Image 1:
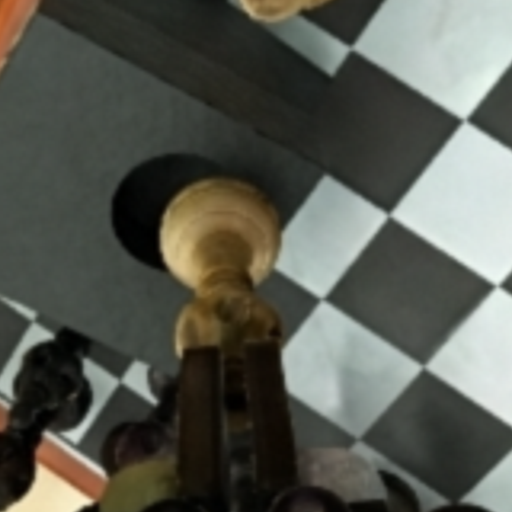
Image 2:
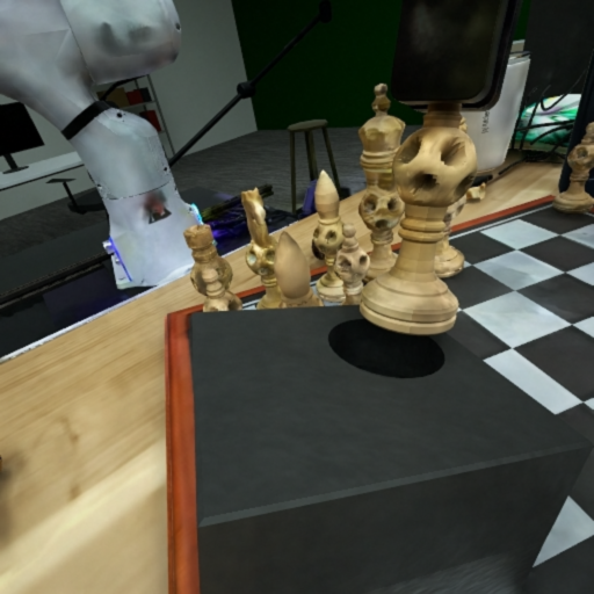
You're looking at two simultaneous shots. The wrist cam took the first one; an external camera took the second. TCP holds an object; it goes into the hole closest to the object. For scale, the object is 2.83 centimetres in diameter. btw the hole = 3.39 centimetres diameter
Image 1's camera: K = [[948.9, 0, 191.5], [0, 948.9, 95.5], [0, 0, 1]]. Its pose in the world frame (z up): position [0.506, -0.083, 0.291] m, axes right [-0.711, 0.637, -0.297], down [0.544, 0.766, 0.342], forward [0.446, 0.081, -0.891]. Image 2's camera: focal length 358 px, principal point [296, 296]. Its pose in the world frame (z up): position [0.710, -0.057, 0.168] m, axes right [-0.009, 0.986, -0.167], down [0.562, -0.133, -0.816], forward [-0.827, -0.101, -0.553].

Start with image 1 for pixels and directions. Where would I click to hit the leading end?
[220, 228]
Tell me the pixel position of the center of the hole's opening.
[179, 214]
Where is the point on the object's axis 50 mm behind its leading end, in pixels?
[229, 356]
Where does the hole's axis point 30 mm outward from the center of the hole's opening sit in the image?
[179, 284]
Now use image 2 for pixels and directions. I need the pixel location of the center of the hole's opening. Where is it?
[384, 344]
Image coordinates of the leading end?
[405, 315]
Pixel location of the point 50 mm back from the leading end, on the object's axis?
[434, 139]
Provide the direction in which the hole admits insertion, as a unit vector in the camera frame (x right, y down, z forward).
[-0.07, 0.92, 0.38]
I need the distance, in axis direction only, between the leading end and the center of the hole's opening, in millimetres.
6.6 mm
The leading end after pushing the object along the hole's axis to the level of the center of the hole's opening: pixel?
[401, 334]
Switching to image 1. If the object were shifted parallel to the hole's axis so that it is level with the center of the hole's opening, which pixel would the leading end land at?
[219, 214]
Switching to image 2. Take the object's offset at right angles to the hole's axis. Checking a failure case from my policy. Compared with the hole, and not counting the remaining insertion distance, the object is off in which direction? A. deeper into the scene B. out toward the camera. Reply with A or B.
A
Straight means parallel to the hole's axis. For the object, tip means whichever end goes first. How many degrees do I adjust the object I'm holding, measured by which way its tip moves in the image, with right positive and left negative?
-2°
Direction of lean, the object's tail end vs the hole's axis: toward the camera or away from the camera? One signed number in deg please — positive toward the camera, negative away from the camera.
-1
